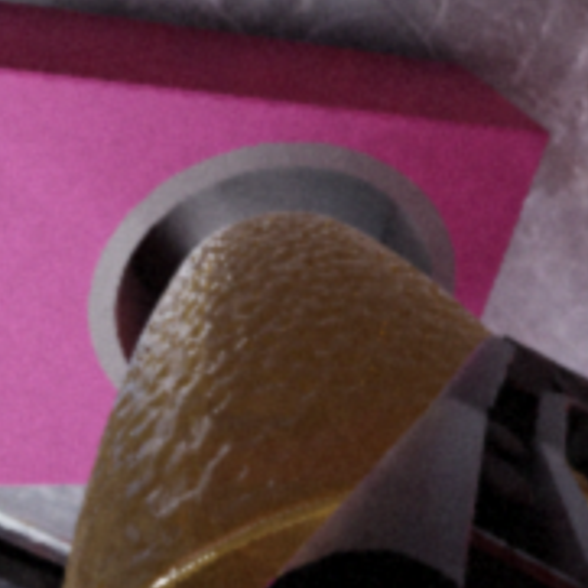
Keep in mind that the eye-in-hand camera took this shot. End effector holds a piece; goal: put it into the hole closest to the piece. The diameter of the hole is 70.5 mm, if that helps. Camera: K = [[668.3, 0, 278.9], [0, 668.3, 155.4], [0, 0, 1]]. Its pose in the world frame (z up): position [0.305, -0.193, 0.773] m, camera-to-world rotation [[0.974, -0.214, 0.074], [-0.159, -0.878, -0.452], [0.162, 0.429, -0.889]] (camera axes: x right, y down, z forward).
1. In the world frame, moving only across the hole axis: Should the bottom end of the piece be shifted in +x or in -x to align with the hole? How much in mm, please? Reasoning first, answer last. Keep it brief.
Move right ≈ -0.2 mm, along [1.00, 0.04, 0.00]
Move away from the camera ≈ 1.4 mm, along [0.04, -1.00, 0.00]
x: -0.2 × 1.0 + 1.4 × 0.04 = -0.1 mm
So: 0.1 mm -x

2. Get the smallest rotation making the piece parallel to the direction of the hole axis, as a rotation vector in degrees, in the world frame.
[5, 0, 0]

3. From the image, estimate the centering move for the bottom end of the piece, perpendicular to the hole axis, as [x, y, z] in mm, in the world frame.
[-0.1, -1.4, 0.0]

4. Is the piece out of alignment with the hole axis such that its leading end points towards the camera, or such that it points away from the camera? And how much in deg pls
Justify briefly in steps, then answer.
If it were straight, the piece would be seen about 40° from end-on
It's seen about 35° from end-on
Its tail end leans 40 - 35 = 5° towards the camera, so its leading end points away from the camera
So: 5° away

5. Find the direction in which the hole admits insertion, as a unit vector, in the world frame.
[0.00, 0.00, -1.00]
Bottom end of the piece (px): (281, 313)
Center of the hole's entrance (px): (279, 310)
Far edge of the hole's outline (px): (307, 420)
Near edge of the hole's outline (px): (244, 172)
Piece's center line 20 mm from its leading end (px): (296, 374)
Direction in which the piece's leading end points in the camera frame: [-0.14, -0.35, 0.93]
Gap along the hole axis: 3.0 mm
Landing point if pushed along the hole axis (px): (279, 304)
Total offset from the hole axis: 1.4 mm
